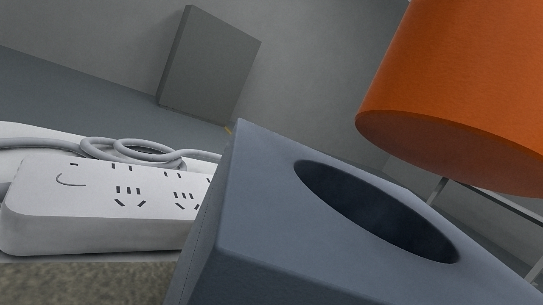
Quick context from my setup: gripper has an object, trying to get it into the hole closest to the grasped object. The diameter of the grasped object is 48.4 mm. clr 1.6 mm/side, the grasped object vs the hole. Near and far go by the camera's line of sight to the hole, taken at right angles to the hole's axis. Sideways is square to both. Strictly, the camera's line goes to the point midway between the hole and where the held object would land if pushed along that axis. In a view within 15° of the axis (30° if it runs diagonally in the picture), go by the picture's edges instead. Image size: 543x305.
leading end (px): [441, 157]
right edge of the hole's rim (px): [459, 254]
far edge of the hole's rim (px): [381, 189]
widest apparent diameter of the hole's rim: 191 px
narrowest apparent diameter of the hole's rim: 42 px
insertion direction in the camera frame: [-0.41, 0.88, 0.24]
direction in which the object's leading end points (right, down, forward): [-0.44, 0.90, -0.04]
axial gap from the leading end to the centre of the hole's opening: 21.3 mm
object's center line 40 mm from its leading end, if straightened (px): [541, 1]
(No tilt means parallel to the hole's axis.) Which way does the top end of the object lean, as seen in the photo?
Left
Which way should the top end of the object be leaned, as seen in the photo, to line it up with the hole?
Right
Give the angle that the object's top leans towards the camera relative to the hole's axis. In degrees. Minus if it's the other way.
-15
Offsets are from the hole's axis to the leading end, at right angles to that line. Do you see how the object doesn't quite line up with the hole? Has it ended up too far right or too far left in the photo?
It's ended up too far right.
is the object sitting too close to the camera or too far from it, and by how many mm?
too close to the camera, 6.3 mm
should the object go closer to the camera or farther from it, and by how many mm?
farther from the camera, 6.3 mm
